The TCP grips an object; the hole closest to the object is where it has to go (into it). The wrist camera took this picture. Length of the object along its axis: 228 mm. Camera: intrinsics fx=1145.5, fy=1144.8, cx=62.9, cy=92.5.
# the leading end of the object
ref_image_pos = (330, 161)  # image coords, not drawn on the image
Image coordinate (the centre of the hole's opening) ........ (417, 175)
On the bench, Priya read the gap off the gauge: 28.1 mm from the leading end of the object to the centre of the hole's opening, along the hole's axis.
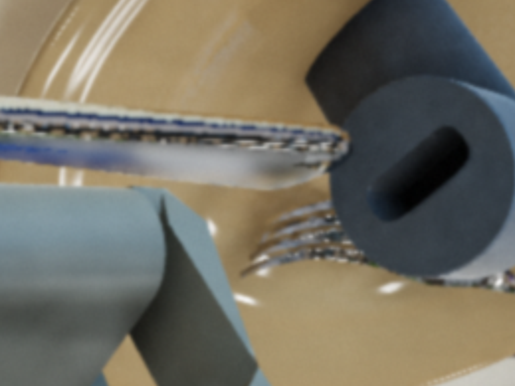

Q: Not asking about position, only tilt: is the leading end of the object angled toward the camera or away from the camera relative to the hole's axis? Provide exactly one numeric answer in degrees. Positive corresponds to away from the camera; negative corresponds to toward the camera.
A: -12

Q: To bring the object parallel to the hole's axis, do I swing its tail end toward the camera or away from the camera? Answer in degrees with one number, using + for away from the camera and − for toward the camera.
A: -12

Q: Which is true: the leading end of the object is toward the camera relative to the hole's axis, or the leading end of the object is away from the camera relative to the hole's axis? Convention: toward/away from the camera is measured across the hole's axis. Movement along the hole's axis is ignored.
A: Away

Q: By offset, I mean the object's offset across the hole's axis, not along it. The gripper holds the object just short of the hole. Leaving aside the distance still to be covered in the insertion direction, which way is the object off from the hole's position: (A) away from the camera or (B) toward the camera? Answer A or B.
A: A

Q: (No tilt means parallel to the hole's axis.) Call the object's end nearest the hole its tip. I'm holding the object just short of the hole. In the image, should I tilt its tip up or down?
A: Down

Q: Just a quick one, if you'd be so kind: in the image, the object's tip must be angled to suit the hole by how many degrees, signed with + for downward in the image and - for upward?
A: +2°

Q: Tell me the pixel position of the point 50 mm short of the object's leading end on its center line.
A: (90, 136)

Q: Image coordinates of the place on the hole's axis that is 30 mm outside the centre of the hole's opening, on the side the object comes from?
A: (333, 163)

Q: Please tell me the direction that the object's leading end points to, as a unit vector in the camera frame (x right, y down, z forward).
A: [0.82, 0.11, 0.56]

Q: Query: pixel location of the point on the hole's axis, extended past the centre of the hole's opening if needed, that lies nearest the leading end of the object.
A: (339, 163)

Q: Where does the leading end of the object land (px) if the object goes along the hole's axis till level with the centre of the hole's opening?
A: (408, 173)
